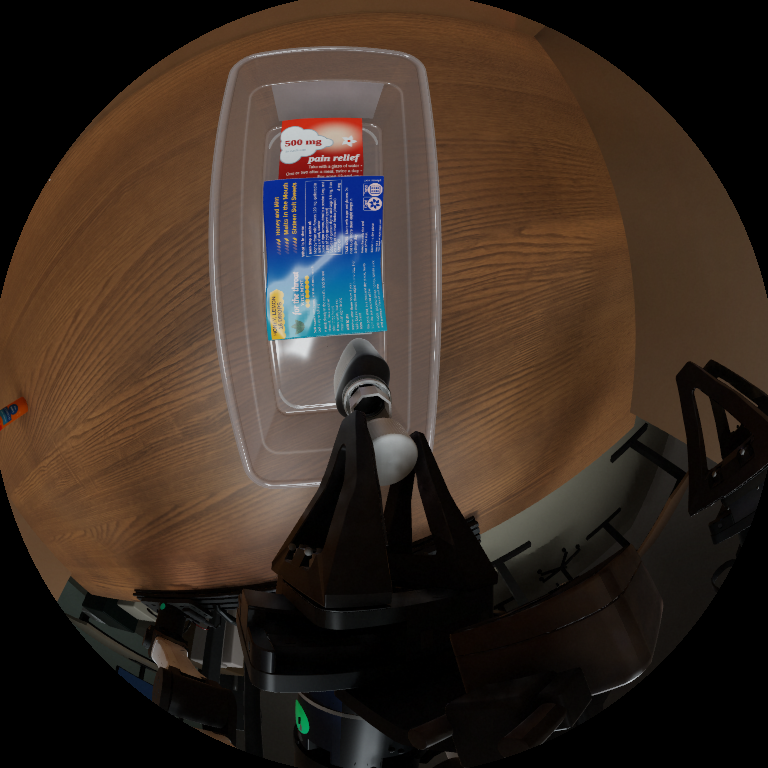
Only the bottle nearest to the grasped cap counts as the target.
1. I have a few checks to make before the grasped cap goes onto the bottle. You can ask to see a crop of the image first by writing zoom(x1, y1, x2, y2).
zoom(310, 360, 430, 480)
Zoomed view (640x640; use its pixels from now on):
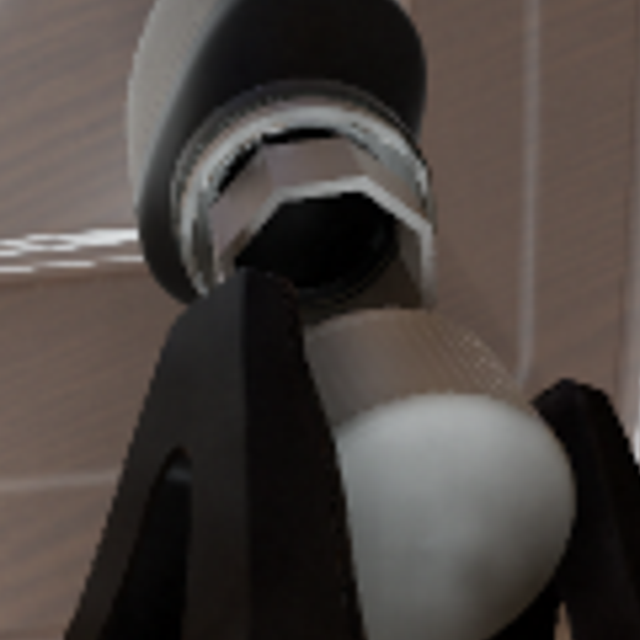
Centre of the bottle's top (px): [330, 282]
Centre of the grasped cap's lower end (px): [366, 450]
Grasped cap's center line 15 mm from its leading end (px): [420, 539]
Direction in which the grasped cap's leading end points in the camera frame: [-0.32, -0.32, 0.89]
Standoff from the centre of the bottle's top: 2.35 cm
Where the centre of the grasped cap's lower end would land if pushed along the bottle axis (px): [325, 335]
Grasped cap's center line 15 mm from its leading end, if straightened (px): [399, 542]
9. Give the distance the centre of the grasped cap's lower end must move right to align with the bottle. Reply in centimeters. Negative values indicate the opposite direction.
0.24
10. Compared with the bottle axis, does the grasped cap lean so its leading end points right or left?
Left
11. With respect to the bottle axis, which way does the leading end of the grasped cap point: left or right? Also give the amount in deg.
Left, 6°
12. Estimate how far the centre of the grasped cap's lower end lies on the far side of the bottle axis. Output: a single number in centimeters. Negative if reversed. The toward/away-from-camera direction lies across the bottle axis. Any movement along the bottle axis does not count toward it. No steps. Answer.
0.58
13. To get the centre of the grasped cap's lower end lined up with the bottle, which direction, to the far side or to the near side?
Near side
